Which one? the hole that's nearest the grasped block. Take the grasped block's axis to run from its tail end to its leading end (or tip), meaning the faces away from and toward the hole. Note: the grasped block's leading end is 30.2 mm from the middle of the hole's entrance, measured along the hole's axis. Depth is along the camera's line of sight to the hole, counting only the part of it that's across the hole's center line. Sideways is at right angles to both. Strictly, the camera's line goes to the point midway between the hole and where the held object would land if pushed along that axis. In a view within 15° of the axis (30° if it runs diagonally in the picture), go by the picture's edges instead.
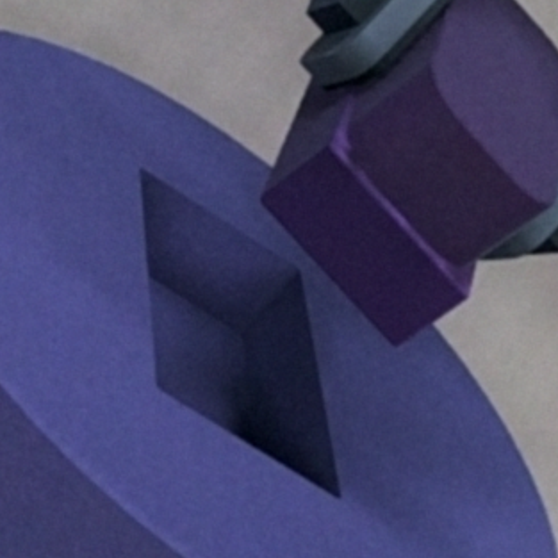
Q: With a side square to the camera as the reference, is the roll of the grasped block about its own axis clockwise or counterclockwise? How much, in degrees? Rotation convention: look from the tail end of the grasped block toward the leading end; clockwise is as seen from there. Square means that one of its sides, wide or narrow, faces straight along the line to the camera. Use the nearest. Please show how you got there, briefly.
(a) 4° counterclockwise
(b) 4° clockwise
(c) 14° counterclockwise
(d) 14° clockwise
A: Across its leading end, its midline runs from (291, 118) to (420, 258)
Square to the camera, that would run from (297, 110) to (415, 267)
So it's rolled about 14° counterclockwise
=> c
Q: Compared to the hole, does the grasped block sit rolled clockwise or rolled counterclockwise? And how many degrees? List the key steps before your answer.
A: Across its leading end, its midline runs from (291, 118) to (420, 258)
Matched to the hole, that would run from (288, 130) to (421, 246)
So it's rolled about 14° clockwise
=> 14° clockwise
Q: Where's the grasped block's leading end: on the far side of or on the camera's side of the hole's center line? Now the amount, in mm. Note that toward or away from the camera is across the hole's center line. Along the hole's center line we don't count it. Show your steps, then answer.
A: Leading end at (356, 189), hole at (234, 323)
Gap along the axis ≈ 30.2 mm
Pushed straight in, it lands at (240, 316)
Its miss has a component of 9.2 px away from the camera
Scale that way ≈ 2.38 px/mm
Offset = 9.2 / 2.38 = 3.9 mm
=> 3.9 mm to the far side
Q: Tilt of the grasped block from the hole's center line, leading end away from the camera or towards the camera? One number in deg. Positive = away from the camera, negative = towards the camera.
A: 4
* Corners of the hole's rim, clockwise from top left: (139, 165), (300, 269), (341, 501), (154, 388)
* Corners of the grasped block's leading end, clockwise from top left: (322, 47), (441, 179), (395, 351), (255, 200)
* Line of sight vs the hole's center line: 67°
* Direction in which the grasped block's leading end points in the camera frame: [-0.71, 0.57, 0.42]
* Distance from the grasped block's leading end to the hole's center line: 3.9 mm
